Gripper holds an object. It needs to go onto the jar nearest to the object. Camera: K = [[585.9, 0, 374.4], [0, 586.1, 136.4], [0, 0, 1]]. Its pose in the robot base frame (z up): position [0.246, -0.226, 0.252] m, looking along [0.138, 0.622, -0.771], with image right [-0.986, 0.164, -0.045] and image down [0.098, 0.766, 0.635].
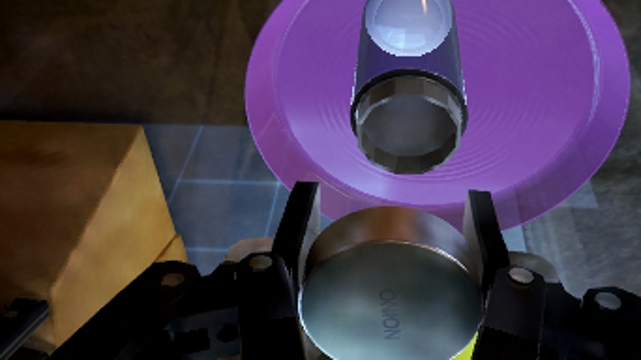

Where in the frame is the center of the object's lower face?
(390,276)

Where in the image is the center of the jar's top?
(408,136)

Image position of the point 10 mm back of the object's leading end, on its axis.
(390,305)

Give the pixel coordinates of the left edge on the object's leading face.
(305,274)

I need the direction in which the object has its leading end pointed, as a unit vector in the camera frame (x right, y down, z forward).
[0.04, -0.48, 0.88]

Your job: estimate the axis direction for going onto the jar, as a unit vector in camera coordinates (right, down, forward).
[0.04, -0.64, 0.77]

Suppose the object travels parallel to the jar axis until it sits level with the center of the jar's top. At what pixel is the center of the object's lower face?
(395,111)

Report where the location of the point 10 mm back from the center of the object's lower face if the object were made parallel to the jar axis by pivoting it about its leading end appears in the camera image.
(389,310)

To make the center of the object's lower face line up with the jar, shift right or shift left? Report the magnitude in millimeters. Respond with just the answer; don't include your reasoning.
Right, 4.6 mm

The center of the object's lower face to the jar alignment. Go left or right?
Right

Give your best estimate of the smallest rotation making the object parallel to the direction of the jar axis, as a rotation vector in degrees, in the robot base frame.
[-10, 2, 0]

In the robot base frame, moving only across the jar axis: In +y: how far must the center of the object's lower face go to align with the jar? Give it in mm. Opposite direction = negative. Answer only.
11.5

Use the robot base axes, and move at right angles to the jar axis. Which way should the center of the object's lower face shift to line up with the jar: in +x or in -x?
-x

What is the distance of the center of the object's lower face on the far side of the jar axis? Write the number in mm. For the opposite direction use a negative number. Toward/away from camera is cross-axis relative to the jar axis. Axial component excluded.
-10.9

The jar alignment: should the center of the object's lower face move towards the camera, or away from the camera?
Away

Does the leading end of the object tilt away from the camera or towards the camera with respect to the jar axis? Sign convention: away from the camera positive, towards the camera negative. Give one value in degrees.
11

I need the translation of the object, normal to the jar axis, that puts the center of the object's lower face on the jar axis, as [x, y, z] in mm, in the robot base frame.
[-3.0, 11.5, 0.0]

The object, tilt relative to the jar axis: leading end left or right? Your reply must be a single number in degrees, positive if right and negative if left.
-1
